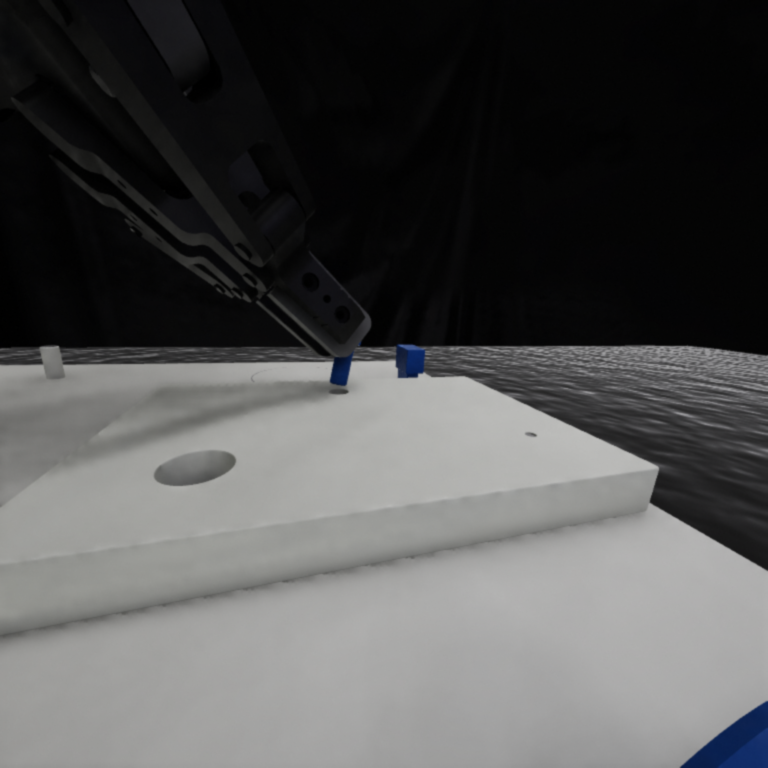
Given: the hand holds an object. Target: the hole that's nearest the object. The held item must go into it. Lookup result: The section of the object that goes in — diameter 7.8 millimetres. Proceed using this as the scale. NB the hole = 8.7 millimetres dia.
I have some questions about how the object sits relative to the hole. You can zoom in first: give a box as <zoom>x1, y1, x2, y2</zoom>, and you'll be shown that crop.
<zoom>290, 330, 390, 430</zoom>
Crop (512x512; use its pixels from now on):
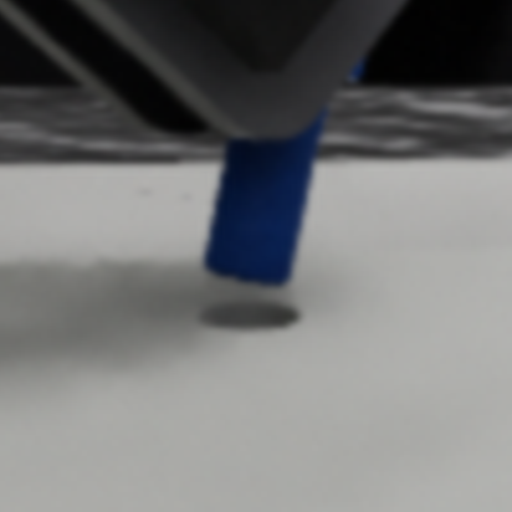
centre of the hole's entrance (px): [247, 313]
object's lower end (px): [245, 277]
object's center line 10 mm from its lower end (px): [268, 165]
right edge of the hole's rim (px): [299, 313]
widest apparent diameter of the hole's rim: 102 px
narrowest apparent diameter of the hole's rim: 29 px
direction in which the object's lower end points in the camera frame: [-0.21, 0.97, 0.08]
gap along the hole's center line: 2.3 mm
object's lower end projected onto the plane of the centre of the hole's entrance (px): [245, 302]
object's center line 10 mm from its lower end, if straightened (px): [246, 165]
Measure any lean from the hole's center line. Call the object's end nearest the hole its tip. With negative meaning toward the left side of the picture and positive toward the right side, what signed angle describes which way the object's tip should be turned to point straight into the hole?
+11°
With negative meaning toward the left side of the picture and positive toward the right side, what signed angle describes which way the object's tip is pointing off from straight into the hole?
-11°
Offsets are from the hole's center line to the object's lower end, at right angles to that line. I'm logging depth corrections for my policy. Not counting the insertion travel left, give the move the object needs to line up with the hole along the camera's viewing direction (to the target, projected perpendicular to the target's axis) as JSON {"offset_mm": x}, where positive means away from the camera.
{"offset_mm": -3.5}
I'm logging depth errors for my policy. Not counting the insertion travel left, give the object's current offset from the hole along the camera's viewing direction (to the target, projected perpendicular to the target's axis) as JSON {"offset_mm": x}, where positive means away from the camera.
{"offset_mm": 3.5}
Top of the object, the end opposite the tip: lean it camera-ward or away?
Camera-ward
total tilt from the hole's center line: 14°
